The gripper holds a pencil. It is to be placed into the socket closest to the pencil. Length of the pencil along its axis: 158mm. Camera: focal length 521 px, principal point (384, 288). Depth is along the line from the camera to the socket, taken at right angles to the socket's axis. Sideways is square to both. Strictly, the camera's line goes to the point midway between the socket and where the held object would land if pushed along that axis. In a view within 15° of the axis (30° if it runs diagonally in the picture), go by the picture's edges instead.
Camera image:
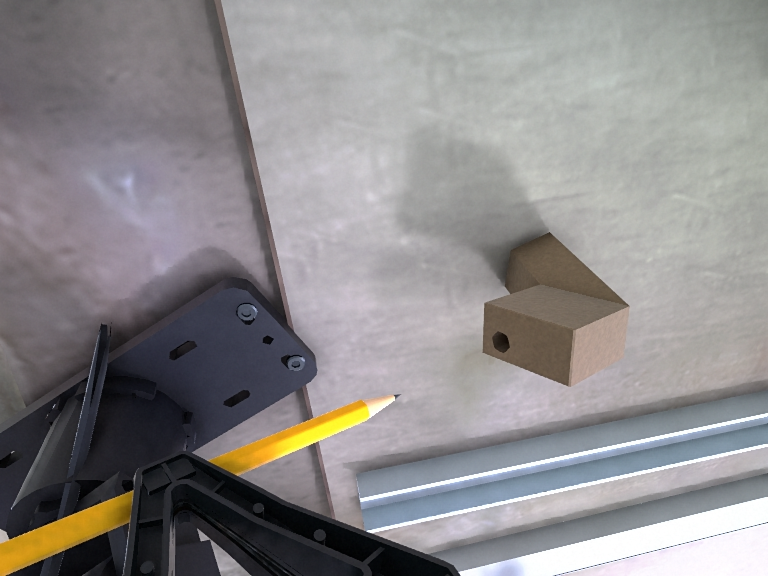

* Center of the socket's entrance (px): (500, 342)
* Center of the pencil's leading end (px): (401, 394)
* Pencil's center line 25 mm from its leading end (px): (340, 419)
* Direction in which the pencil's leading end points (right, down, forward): [0.80, -0.21, 0.57]
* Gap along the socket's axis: 5.14 cm
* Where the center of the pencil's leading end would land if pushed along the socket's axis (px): (497, 353)
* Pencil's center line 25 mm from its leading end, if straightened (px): (341, 419)

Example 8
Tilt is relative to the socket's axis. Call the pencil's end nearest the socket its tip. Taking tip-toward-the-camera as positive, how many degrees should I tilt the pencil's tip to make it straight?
-2 degrees

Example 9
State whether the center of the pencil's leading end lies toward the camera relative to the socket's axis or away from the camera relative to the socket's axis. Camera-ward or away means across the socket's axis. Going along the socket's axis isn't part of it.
Away

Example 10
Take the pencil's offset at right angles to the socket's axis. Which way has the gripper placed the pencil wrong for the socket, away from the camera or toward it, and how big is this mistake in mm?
Away from the camera, 4.5 mm.

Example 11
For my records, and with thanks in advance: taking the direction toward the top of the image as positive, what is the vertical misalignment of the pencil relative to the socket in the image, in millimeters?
-3.7 mm

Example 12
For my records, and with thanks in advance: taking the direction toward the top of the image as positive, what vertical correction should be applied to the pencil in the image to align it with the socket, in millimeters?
+3.7 mm
